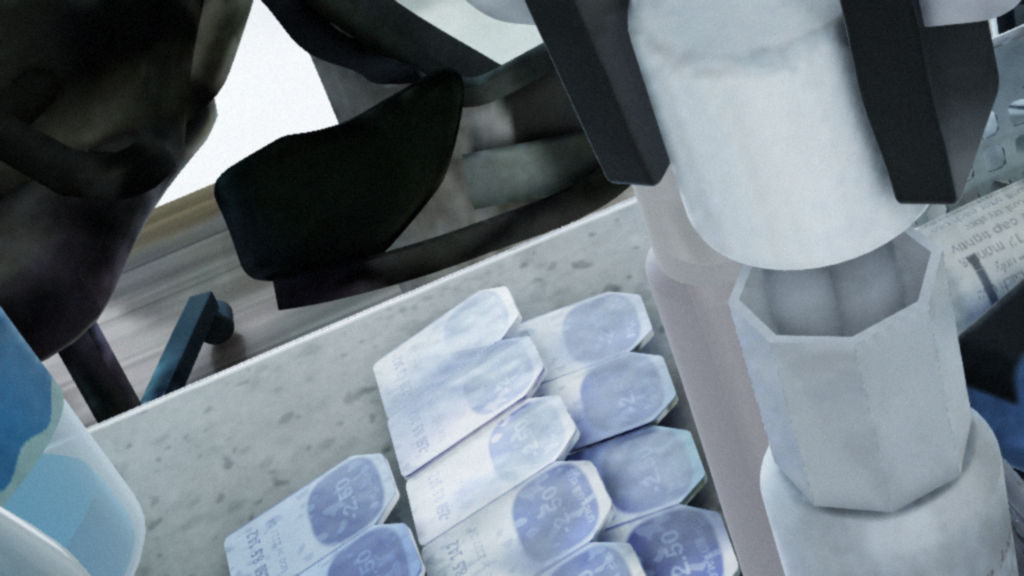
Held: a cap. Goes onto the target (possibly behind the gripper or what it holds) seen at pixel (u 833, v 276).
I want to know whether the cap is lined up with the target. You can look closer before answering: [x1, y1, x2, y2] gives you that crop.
[454, 0, 1024, 570]
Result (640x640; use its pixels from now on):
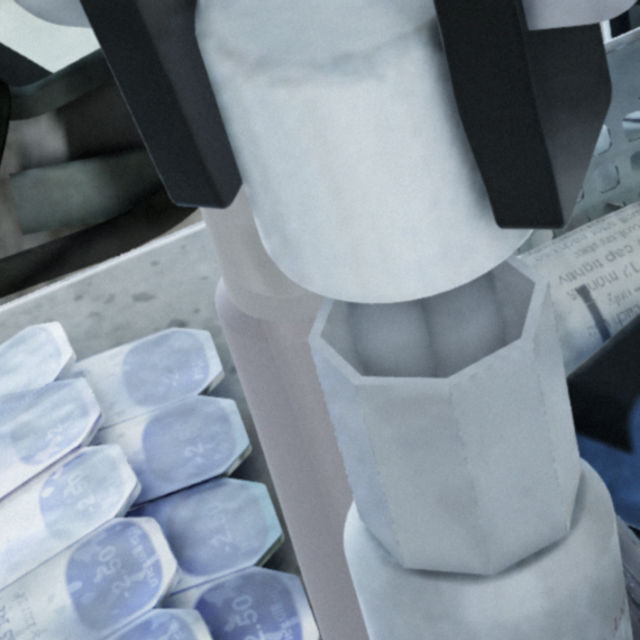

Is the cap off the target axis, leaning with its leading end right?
yes

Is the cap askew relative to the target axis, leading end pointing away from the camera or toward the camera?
away

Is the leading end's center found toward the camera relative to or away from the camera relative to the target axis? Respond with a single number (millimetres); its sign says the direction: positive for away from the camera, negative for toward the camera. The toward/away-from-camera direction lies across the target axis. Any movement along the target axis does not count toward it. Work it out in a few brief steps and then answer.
Leading end at (404, 204), target at (426, 310)
Gap along the axis ≈ 12.2 mm
Pushed straight on, it lands at (423, 284)
Its miss has a component of 25.6 px away from the camera
Scale that way ≈ 5.07 px/mm
Offset = 25.6 / 5.07 = 5.0 mm
Answer: 5.0

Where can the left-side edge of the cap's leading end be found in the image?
(264, 240)

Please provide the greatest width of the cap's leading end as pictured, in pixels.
295 px

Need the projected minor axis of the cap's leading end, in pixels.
193 px

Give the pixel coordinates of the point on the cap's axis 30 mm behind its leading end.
(349, 2)

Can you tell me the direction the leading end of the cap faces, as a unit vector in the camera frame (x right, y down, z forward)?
[0.34, 0.66, 0.67]
